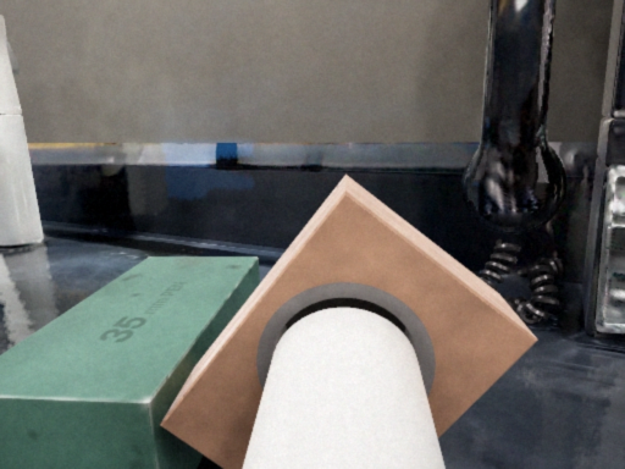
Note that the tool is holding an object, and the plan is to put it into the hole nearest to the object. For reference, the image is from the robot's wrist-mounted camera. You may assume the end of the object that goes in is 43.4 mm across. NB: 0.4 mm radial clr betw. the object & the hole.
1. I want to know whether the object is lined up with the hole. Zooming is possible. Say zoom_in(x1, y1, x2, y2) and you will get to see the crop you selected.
zoom_in(180, 199, 450, 469)
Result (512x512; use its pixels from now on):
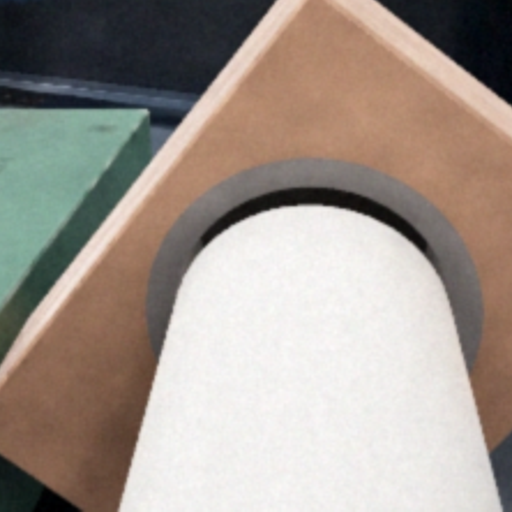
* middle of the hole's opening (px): (312, 317)
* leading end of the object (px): (311, 328)
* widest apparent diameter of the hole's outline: 279 px
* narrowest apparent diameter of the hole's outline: 250 px
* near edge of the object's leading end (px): (312, 202)
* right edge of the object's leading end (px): (451, 332)
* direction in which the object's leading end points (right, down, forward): [0.07, -0.30, 0.95]
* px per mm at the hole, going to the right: 6.3
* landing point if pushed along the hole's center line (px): (311, 320)
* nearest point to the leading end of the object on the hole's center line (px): (312, 325)
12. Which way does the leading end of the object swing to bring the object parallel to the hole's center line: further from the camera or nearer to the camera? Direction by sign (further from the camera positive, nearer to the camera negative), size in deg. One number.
3
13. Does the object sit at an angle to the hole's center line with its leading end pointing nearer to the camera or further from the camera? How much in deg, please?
3 deg nearer
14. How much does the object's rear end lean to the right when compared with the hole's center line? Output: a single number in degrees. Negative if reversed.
0
